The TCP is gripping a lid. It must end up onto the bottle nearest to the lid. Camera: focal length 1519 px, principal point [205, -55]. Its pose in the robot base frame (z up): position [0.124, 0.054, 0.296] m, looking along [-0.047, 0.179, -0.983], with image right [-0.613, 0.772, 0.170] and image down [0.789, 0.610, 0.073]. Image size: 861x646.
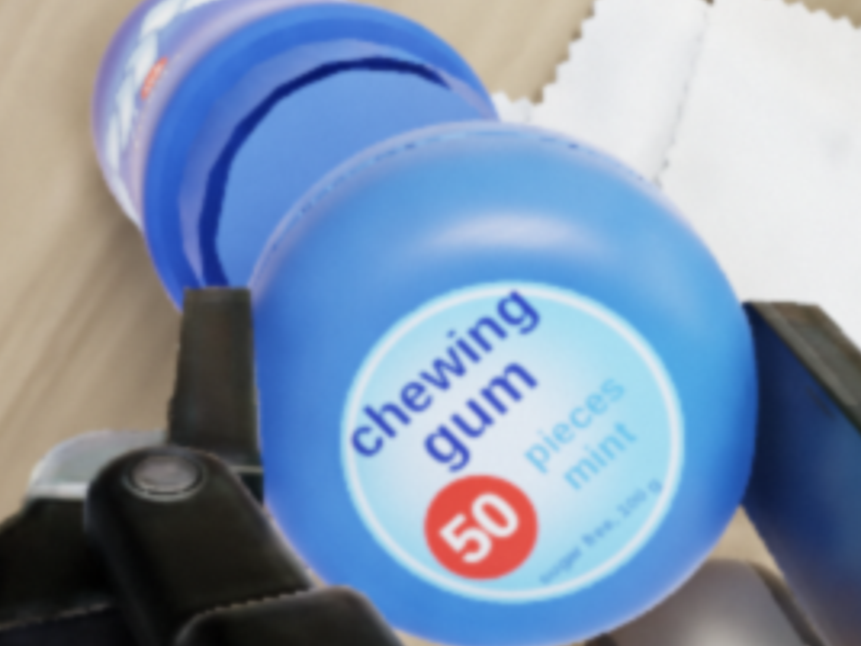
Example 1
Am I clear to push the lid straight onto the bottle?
No. Tilt the lid's rear end 12.2° to the right and 4.8° toward the top of the picture, pivoting on its leading end. Shift the lid 4.7 mm toward the top of the picture. Then guide it straight on.
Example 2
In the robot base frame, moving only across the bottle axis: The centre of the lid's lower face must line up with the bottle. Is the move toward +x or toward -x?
-x
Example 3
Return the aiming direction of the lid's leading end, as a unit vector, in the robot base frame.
[-0.20, 0.11, -0.97]
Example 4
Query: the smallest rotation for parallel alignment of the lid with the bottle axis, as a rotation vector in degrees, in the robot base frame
[-7, -11, 0]
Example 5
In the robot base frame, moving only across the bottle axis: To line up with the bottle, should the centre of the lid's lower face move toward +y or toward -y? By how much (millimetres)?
4.0 mm -y
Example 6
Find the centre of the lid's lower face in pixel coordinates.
[480, 356]
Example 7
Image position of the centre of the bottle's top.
[370, 224]
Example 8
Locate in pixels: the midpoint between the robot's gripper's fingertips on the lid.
[487, 364]
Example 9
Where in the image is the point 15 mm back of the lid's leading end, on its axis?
[500, 419]
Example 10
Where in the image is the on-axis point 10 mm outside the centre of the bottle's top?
[392, 244]
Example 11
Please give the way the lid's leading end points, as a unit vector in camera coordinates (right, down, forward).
[0.04, -0.16, 0.99]
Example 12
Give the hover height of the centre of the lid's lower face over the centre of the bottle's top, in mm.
39.4
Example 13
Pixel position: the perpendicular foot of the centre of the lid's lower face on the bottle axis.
[469, 315]
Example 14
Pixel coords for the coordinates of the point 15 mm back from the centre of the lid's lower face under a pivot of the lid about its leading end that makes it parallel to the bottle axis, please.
[531, 406]
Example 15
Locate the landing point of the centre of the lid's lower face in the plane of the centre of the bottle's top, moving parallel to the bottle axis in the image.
[379, 258]
